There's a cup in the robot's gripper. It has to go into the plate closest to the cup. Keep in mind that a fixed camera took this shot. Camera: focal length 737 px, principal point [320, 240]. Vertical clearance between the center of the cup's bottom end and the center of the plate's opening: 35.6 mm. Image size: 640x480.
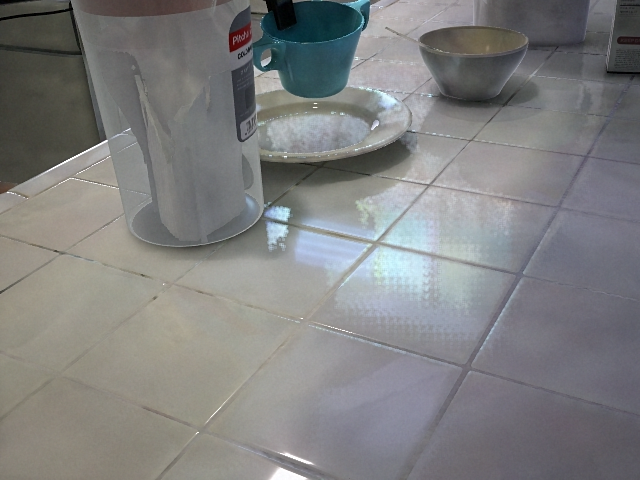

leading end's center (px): [315, 83]
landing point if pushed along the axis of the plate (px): [317, 117]
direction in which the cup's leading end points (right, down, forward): [0.02, 0.78, 0.63]
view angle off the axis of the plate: 70 deg
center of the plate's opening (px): [308, 117]

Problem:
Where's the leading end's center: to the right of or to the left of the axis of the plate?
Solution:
right
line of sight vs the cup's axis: 63 deg
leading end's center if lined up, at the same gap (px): [306, 83]

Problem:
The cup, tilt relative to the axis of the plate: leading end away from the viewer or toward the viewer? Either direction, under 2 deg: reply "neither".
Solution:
away

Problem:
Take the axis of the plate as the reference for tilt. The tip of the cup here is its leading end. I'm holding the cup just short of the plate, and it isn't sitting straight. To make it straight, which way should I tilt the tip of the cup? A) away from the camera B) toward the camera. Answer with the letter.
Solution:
B
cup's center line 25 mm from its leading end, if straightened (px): [313, 58]

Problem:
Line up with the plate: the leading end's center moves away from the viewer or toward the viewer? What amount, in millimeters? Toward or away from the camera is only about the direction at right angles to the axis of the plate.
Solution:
Unclear from this view: somewhere between 2 mm toward and 11 mm away. A closer look or another angle would help.
